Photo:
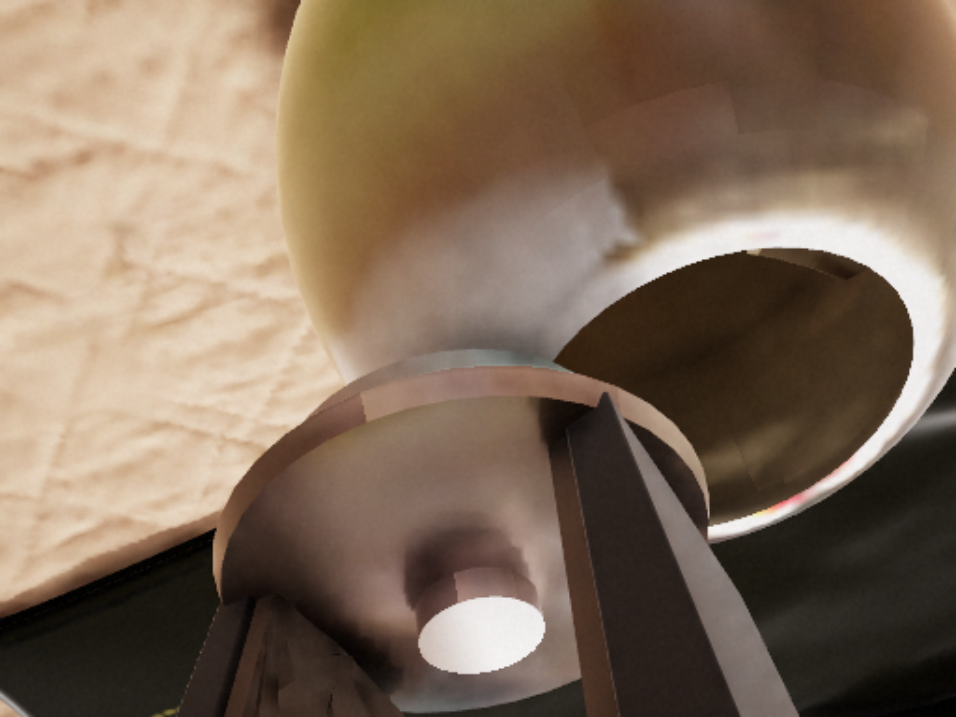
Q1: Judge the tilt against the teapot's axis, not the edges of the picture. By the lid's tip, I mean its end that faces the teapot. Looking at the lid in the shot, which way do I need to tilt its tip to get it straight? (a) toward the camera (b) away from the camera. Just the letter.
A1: a

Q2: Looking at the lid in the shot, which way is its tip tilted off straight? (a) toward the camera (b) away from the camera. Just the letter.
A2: b

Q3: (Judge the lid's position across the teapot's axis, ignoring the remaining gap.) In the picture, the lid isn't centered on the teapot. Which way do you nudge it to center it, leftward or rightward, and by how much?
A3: Rightward, 27 mm

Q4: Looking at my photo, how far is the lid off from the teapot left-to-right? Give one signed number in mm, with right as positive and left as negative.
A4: -27 mm

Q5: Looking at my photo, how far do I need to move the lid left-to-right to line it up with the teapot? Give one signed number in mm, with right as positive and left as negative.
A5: +27 mm
